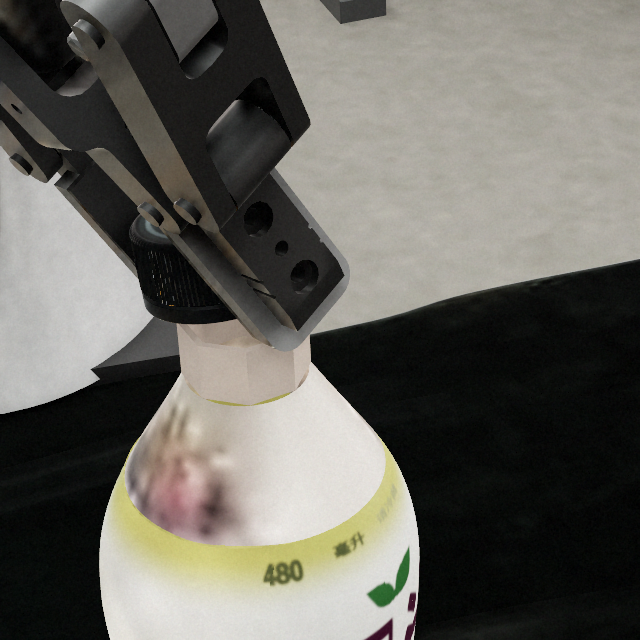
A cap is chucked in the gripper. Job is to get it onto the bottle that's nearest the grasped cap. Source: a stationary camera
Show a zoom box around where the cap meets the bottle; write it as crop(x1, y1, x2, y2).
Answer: crop(100, 160, 390, 450)
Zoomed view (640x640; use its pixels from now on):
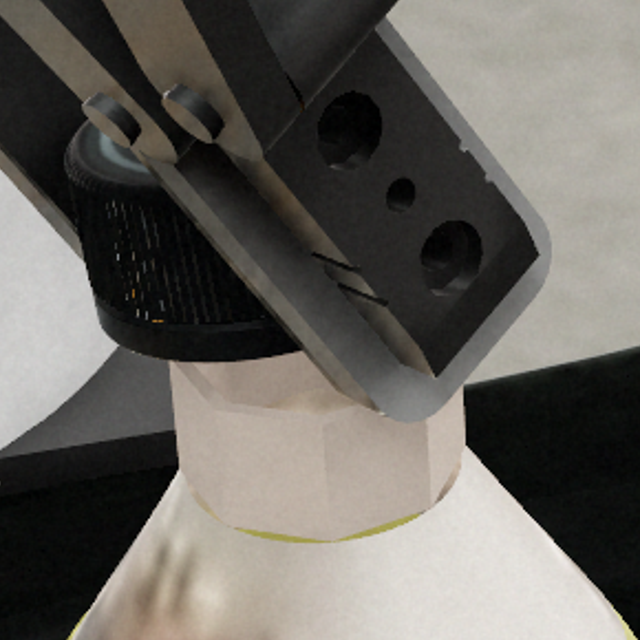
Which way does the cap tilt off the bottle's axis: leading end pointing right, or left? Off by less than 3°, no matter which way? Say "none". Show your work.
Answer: Leading end at (273, 281)
10 mm back along its center line: (251, 179)
If it were straight, that would be at (265, 185)
The difference has a component of 13.3 px left
At about 11.47 px/mm, that's 13.3 / 11.47 = 1.2 mm
Its upper end leans asin(1.2 / 10) = 7° that way, so its leading end points right
Answer: Right
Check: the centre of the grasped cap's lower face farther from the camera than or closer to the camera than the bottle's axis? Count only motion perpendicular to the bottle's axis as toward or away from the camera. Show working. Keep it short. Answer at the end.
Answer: Leading end at (273, 281), bottle at (313, 343)
Gap along the axis ≈ 6.3 mm
Pushed straight on, it lands at (278, 340)
Its miss has a component of 5.6 px farther from the camera
Scale that way ≈ 6.11 px/mm
Offset = 5.6 / 6.11 = 0.9 mm
Answer: Farther
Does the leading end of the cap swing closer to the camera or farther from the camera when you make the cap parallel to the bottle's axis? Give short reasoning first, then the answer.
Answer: If it were straight, the cap would be seen about 58° from end-on
It's seen about 66° from end-on
Its upper end leans 66 - 58 = 8° farther from the camera, so its leading end points closer to the camera
Answer: Farther
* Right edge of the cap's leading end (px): (449, 248)
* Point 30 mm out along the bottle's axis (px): (290, 49)
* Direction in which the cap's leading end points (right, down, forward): [0.17, 0.89, 0.43]
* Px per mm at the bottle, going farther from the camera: 6.1
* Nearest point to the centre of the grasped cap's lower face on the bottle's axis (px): (309, 284)
